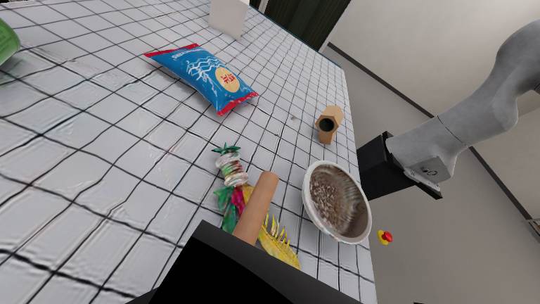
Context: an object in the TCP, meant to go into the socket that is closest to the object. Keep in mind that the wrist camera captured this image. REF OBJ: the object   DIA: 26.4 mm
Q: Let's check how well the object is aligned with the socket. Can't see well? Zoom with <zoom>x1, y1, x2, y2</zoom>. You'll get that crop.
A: <zoom>180, 60, 400, 280</zoom>
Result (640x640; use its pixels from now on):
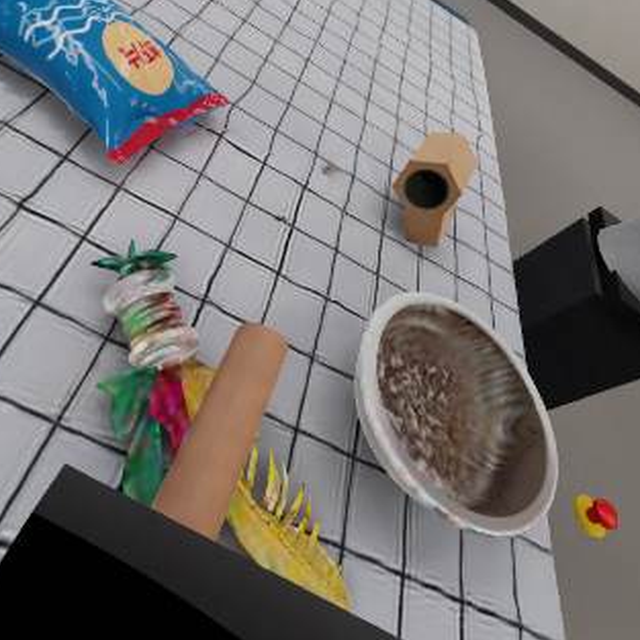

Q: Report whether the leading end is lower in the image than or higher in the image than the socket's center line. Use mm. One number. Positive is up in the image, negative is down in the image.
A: 18

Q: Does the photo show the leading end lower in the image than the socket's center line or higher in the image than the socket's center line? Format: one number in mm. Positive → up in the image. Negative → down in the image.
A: 18

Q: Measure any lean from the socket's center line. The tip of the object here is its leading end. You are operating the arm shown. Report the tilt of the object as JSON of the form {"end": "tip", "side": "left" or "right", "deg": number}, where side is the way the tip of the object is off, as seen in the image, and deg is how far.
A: {"end": "tip", "side": "left", "deg": 9}

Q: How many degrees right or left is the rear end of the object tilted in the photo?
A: 9° right.

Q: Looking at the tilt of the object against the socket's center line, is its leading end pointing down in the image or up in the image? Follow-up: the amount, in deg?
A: 8° up

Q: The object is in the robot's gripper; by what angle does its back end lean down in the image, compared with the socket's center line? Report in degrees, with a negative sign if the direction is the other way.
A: 8

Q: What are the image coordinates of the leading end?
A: [262, 340]

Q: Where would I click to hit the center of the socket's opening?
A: [425, 189]

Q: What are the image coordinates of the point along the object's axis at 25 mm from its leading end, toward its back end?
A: [242, 385]

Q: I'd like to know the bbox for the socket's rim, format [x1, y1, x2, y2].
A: [405, 171, 446, 207]

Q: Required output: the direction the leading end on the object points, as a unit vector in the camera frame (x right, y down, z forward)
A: [0.34, -0.69, 0.63]

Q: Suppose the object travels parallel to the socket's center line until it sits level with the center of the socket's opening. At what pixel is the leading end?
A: [397, 161]
